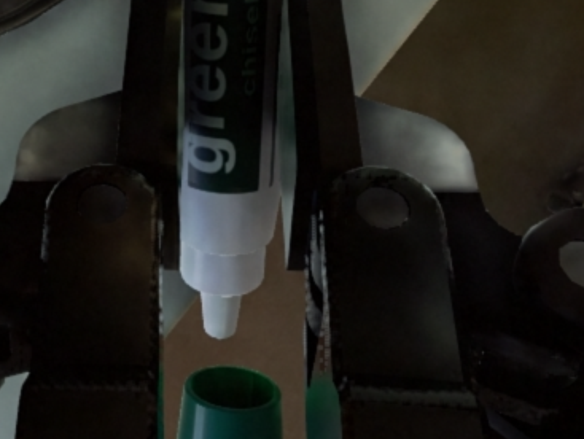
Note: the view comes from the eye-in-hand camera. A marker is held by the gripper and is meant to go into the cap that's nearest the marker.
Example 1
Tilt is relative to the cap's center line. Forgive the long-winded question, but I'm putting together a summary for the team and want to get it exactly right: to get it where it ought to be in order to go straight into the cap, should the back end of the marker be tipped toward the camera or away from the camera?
Away
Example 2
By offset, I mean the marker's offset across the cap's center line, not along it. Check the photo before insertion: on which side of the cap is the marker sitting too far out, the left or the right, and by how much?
The left, 2.4 mm
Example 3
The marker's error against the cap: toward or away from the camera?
Away
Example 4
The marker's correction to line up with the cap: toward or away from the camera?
Toward
